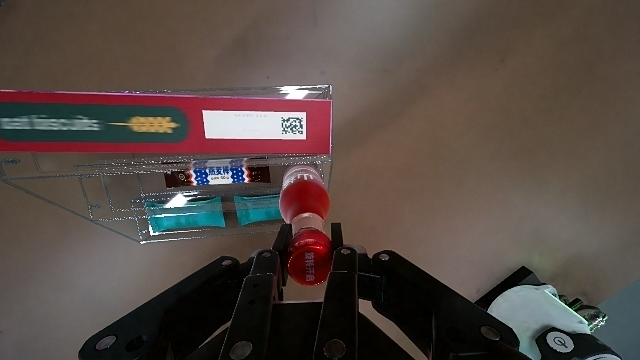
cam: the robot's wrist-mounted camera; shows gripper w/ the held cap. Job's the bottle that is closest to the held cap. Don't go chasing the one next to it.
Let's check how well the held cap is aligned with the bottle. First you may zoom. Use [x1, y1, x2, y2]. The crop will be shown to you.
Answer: [240, 210, 340, 310]
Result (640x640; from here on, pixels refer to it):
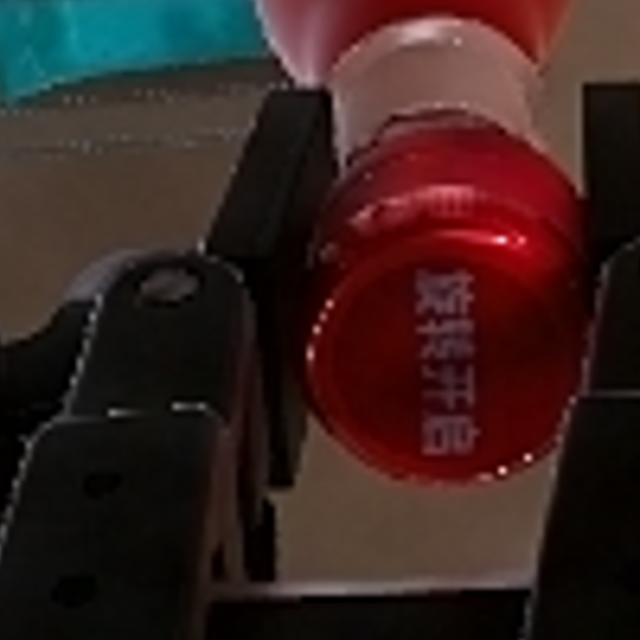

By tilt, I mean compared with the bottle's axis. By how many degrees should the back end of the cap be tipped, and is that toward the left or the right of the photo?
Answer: 5°, toward the right.

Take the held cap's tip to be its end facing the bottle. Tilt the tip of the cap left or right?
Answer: Left

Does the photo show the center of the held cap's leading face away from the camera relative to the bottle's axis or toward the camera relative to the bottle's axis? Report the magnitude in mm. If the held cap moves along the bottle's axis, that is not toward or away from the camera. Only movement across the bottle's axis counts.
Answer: Toward, 4.1 mm

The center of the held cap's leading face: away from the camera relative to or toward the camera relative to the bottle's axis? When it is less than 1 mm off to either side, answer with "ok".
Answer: Toward

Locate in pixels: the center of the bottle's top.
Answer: [441, 199]

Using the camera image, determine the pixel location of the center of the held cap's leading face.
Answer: [455, 252]

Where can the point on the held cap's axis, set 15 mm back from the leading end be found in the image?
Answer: [449, 335]

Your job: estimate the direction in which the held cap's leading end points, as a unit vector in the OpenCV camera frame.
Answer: [0.00, -0.21, 0.98]

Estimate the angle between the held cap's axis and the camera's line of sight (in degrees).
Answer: 29 deg

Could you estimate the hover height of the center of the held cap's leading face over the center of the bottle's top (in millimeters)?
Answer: 17.8 mm

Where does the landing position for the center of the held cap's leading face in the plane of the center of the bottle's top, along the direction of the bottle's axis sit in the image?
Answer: [445, 165]

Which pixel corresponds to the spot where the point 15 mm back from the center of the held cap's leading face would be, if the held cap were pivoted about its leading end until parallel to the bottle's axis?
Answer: [465, 341]
